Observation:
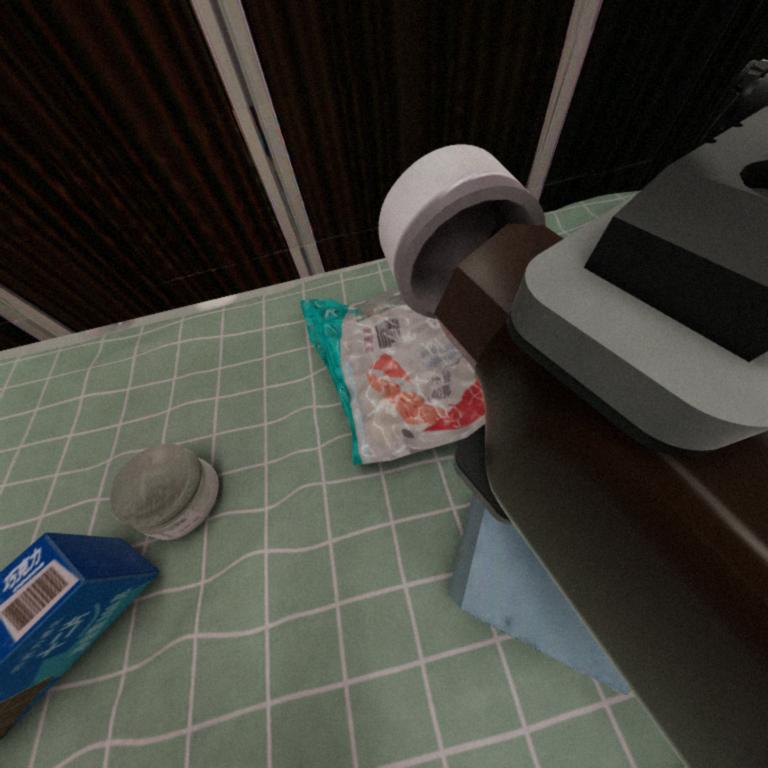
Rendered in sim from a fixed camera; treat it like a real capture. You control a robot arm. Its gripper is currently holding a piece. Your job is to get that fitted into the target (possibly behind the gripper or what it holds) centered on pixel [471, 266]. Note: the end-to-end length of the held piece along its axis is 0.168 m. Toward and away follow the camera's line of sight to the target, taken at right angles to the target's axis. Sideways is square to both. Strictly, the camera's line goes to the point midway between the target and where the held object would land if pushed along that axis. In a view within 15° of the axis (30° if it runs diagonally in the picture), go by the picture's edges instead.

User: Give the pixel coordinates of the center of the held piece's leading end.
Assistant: (489, 286)
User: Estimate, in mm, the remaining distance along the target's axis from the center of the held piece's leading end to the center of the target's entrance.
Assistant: 9 mm
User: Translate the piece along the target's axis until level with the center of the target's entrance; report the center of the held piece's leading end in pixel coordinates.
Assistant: (474, 263)
